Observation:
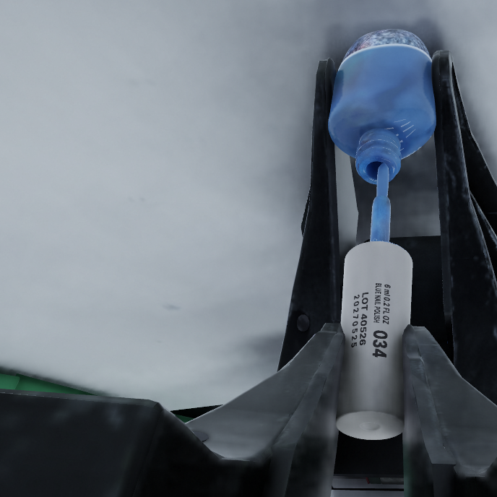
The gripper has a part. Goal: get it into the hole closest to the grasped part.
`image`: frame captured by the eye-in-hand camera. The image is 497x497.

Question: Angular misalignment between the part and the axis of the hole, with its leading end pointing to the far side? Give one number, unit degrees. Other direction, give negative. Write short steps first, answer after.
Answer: Leading end at [383, 165]
50 mm back along its center line: [375, 316]
If it were straight, that would be at [373, 314]
The difference has a component of 2.1 px to the far side
At about 2.49 px/mm, that's 2.1 / 2.49 = 0.8 mm
Its rear end leans asin(0.8 / 50) = 1° that way, so its leading end points to the near side
Answer: -1
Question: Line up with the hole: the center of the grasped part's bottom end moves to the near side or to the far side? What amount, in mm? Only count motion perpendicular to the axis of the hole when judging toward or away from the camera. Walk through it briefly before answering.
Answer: Leading end at [383, 165], hole at [377, 170]
Gap along the axis ≈ 0.2 mm
Pushed straight in, it lands at [383, 164]
Its miss has a component of 6.7 px to the near side
Scale that way ≈ 2.78 px/mm
Offset = 6.7 / 2.78 = 2.4 mm
Answer: 2.4 mm to the far side
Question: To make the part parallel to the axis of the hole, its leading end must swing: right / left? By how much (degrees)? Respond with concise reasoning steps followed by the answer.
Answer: Leading end at [383, 165]
50 mm back along its center line: [375, 316]
If it were straight, that would be at [373, 314]
The difference has a component of 2.2 px right
At about 4.33 px/mm, that's 2.2 / 4.33 = 0.5 mm
Its rear end leans asin(0.5 / 50) = 1° that way, so its leading end points left
Answer: 1° right
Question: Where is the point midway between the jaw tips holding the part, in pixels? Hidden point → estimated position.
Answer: [375, 320]
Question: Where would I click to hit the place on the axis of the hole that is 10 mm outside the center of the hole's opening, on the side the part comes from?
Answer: [375, 196]
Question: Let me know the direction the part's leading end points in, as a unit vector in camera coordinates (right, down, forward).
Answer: [0.05, -0.84, 0.54]
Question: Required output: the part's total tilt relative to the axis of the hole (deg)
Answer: 1
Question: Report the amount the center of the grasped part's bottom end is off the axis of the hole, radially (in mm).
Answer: 2.9
